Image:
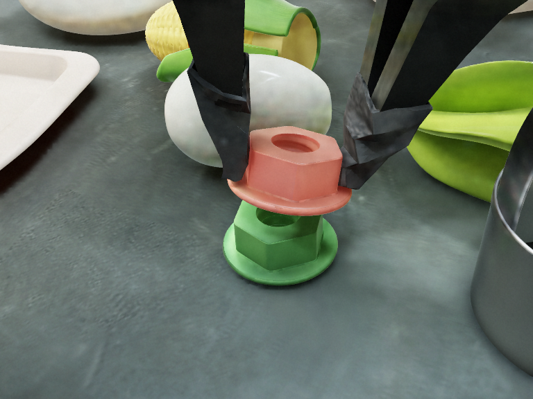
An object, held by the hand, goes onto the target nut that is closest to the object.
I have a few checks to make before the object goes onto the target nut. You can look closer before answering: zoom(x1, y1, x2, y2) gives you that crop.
zoom(190, 80, 400, 290)
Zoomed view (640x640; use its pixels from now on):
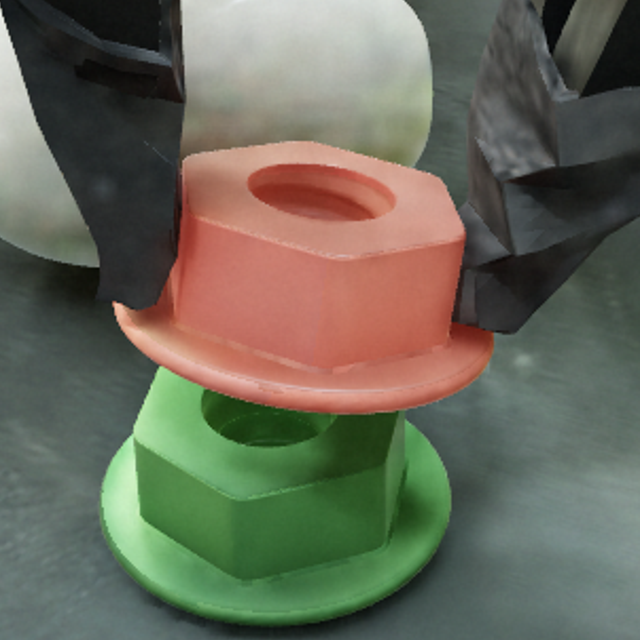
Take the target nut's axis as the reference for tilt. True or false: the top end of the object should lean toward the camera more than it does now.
True
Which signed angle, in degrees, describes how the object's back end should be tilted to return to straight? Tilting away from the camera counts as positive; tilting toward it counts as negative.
-11°
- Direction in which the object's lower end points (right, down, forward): [-0.11, 0.88, 0.46]
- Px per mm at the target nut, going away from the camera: 6.7
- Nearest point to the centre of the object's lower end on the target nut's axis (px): (267, 323)
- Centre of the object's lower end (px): (302, 325)
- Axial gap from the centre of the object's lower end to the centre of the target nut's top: 9 mm
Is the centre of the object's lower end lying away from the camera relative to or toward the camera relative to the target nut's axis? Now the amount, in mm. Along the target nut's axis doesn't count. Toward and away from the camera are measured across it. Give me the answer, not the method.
1 mm toward
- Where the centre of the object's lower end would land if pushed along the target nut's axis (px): (304, 404)
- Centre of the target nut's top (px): (270, 402)
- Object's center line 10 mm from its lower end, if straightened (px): (300, 234)
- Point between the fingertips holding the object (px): (304, 299)
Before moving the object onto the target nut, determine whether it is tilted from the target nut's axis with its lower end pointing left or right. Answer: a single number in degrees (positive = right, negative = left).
-9
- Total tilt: 14°
